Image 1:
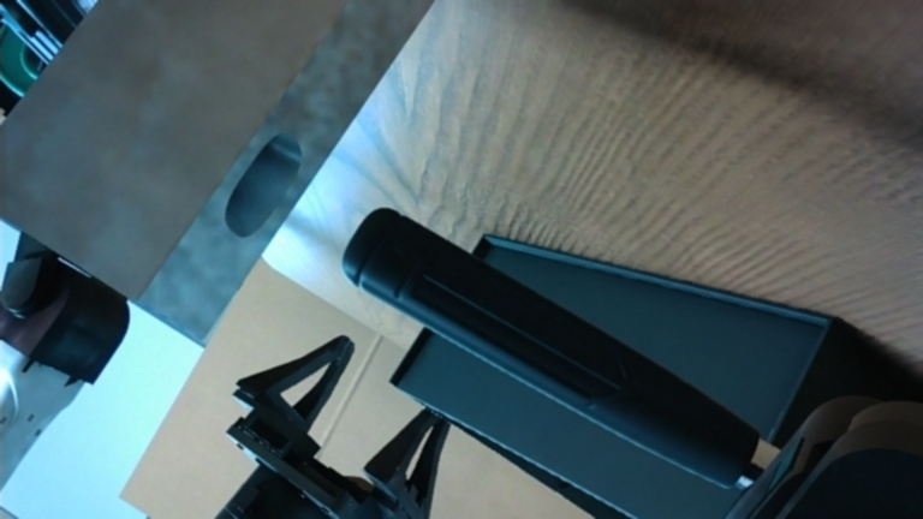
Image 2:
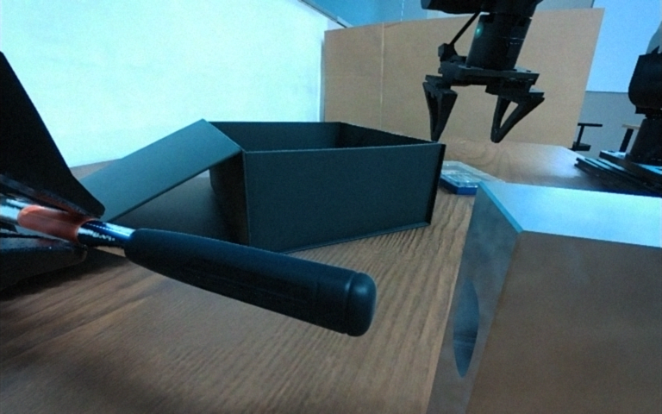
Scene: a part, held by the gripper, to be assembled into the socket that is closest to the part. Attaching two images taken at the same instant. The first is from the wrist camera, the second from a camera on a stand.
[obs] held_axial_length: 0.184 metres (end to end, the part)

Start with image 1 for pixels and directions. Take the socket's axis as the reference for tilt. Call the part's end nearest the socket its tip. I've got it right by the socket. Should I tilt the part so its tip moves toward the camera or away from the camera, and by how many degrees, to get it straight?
Tip away from the camera, 8°
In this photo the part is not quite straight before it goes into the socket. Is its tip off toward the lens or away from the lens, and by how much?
Toward the lens, 8°
